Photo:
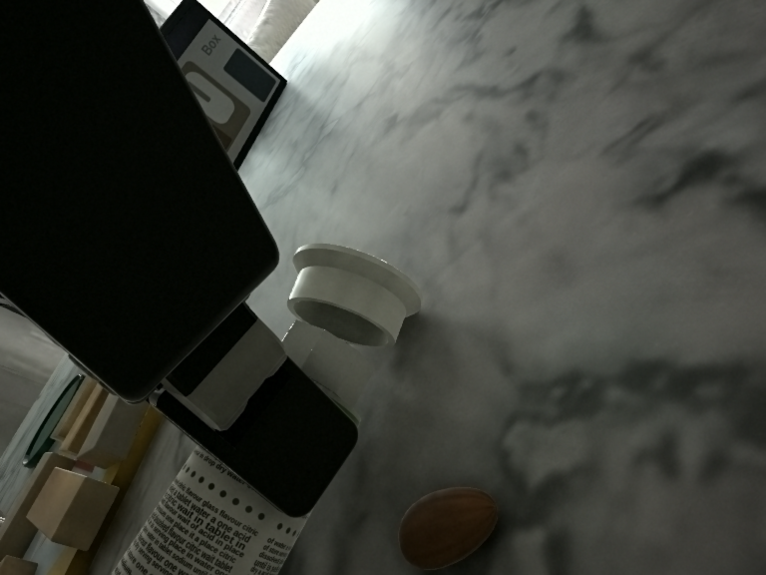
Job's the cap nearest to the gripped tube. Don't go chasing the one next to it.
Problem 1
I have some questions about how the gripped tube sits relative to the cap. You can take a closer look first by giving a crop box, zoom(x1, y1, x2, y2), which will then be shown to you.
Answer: zoom(100, 165, 510, 575)
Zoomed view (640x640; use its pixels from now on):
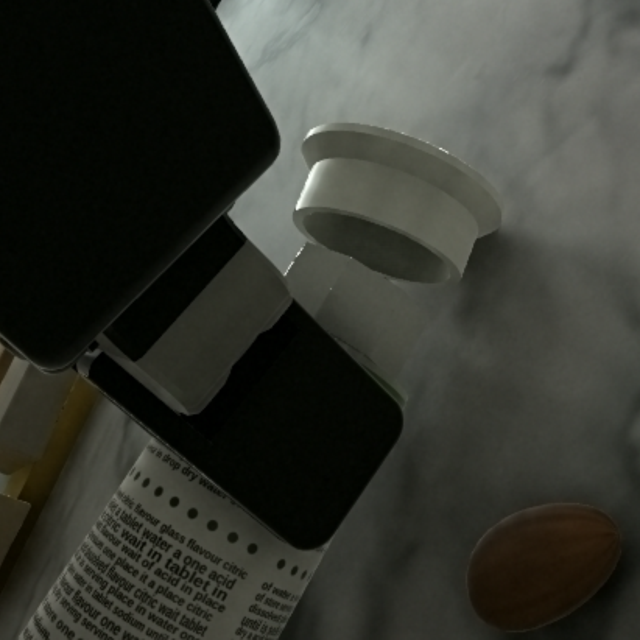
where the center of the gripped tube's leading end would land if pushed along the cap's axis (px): (376, 249)
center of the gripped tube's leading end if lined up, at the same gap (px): (362, 285)
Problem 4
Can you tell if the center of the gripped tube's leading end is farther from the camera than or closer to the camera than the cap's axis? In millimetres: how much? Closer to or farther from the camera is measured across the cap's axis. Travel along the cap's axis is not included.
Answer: closer, 0.4 mm
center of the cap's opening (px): (376, 249)
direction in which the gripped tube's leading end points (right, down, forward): [0.47, -0.79, 0.38]
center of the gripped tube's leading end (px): (362, 285)
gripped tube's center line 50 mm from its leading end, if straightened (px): (227, 626)
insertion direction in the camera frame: [0.32, -0.87, 0.37]
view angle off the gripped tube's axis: 76.0 degrees
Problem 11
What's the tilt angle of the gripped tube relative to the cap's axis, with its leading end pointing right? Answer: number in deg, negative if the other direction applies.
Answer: +9.5
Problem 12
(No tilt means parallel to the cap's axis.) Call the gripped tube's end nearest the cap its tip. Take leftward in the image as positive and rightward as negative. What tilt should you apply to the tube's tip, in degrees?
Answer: 9.5°
